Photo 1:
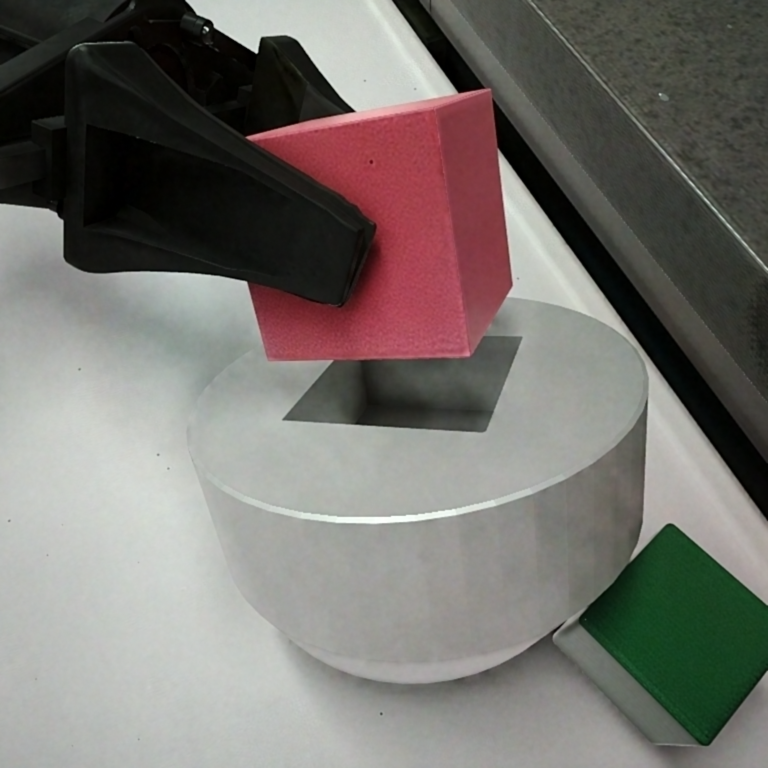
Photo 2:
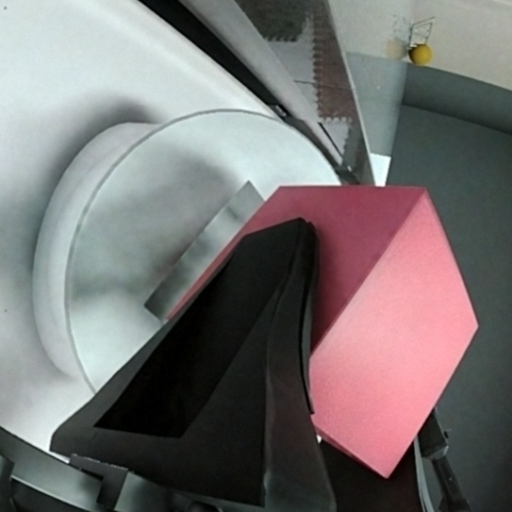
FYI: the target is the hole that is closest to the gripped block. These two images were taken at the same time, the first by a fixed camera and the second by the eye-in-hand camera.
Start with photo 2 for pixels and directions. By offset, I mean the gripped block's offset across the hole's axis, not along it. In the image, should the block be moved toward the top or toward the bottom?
Top
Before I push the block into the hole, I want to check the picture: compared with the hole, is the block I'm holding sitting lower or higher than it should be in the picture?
lower
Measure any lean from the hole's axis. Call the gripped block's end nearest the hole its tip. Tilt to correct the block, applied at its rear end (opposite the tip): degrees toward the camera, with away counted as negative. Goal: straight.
-3.9°
